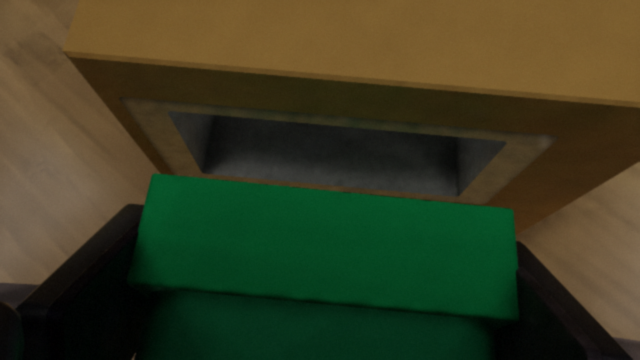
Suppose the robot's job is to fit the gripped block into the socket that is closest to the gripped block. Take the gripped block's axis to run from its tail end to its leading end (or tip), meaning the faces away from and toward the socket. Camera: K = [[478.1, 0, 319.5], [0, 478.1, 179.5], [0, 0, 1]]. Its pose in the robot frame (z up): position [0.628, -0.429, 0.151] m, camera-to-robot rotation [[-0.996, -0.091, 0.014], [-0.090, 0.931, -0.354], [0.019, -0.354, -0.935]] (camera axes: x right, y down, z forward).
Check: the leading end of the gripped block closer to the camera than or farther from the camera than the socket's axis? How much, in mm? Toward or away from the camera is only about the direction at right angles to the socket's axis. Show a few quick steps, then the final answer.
Leading end at [327, 220], socket at [332, 159]
Gap along the axis ≈ 14.5 mm
Pushed straight in, it lands at [333, 155]
Its miss has a component of 4.9 px closer to the camera
Scale that way ≈ 1.86 px/mm
Offset = 4.9 / 1.86 = 2.6 mm
=> Closer, 2.6 mm
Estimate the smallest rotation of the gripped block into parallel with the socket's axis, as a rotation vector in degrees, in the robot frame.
[-4, 0, 0]
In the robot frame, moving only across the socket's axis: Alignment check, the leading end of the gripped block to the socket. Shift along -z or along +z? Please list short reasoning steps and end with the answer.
Move right ≈ -0.1 mm, along [-1.00, 0.00, 0.01]
Move farther from the camera ≈ 2.7 mm, along [-0.01, 0.00, -1.00]
z: -0.1 × 0.01 + 2.7 × -1.0 = -2.7 mm
=> -z
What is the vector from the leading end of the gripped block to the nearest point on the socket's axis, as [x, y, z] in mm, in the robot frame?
[0.1, 0.0, -2.7]
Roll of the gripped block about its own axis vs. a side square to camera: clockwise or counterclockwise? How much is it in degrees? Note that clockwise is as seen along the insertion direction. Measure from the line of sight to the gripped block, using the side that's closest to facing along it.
Clockwise, 2°
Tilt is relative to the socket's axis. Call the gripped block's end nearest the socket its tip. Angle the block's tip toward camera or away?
toward
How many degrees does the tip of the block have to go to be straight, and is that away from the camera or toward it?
4°, toward the camera
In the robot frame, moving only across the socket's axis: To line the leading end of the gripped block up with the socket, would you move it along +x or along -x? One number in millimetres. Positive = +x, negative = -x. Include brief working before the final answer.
Move right ≈ -0.1 mm, along [-1.00, 0.00, 0.01]
Move farther from the camera ≈ 2.7 mm, along [-0.01, 0.00, -1.00]
x: -0.1 × -1.0 + 2.7 × -0.01 = 0.1 mm
=> 0.1
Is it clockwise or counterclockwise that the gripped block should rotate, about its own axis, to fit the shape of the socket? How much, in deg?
Counterclockwise, 1°
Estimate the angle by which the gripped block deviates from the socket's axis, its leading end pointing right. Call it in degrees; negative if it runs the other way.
0
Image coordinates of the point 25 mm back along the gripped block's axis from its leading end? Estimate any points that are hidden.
[316, 351]
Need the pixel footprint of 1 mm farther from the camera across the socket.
1.8
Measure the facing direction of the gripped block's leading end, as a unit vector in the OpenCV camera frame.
[0.09, -0.91, 0.41]
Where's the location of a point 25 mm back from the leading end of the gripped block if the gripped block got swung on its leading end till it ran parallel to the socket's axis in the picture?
[316, 351]
